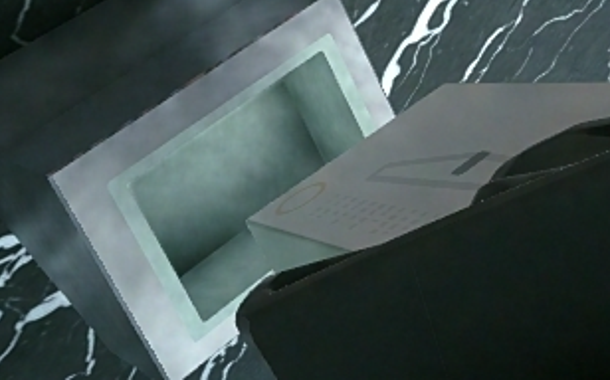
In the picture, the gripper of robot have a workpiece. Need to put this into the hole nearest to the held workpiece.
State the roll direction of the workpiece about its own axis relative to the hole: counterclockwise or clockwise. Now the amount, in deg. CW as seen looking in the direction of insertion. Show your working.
Across its leading end, its midline runs from (284, 292) to (481, 149)
Matched to the hole, that would run from (285, 292) to (481, 149)
So it's rolled about 0°
=> 0°

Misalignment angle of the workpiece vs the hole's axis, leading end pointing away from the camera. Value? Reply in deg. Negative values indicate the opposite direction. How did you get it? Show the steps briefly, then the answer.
Leading end at (387, 217)
10 mm back along its center line: (408, 222)
If it were straight, that would be at (415, 225)
The difference has a component of 7.0 px closer to the camera
At about 4.0 px/mm, that's 7.0 / 4.0 = 1.8 mm
Its tail end leans asin(1.8 / 10) = 10° that way, so its leading end points farther from the camera
=> 10

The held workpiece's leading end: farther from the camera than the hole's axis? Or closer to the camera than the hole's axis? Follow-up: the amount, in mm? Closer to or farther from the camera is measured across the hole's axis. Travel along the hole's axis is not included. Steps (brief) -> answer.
Leading end at (387, 217), hole at (264, 182)
Gap along the axis ≈ 35.1 mm
Pushed straight in, it lands at (302, 194)
Its miss has a component of 39.3 px farther from the camera
Scale that way ≈ 3.77 px/mm
Offset = 39.3 / 3.77 = 10.4 mm
=> Farther, 10.4 mm

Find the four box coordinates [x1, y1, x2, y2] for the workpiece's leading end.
[243, 81, 517, 362]

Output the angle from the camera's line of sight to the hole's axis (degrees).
30°

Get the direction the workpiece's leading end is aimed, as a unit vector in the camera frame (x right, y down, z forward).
[-0.44, 0.07, 0.90]

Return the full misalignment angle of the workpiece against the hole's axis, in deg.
10°
